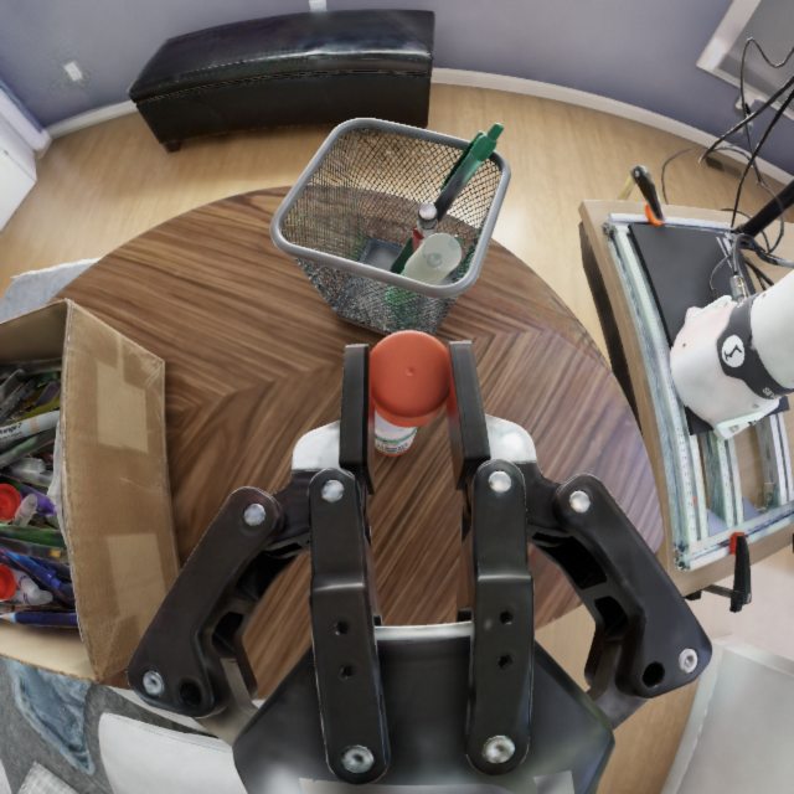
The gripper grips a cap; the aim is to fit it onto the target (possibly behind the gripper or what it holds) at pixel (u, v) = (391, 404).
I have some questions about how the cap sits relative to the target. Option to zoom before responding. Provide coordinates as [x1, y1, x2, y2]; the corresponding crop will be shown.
[350, 340, 500, 490]
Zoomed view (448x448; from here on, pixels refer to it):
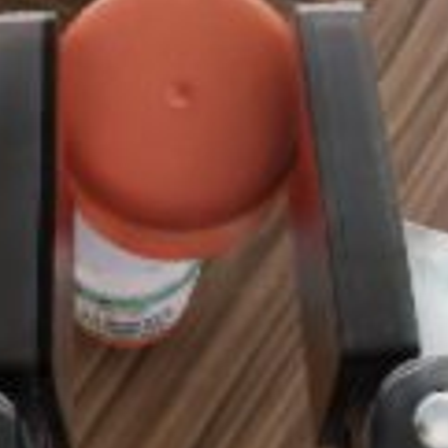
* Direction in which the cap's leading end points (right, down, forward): [0.00, 0.21, 0.98]
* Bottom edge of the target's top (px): x=124, y=278
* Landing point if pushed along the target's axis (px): x=167, y=199
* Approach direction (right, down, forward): [-0.01, 0.22, 0.97]
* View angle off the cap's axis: 13°
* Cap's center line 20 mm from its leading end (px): x=179, y=98
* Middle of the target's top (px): x=124, y=192
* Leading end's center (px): x=174, y=145
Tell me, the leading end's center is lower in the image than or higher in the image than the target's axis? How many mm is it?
Lower, 0.9 mm
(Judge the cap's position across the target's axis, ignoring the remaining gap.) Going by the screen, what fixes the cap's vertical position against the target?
Bring it higher
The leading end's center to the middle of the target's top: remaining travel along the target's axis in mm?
Can't tell exactly when looking along the axis: probably 21 to 38 mm. A side view would settle it.
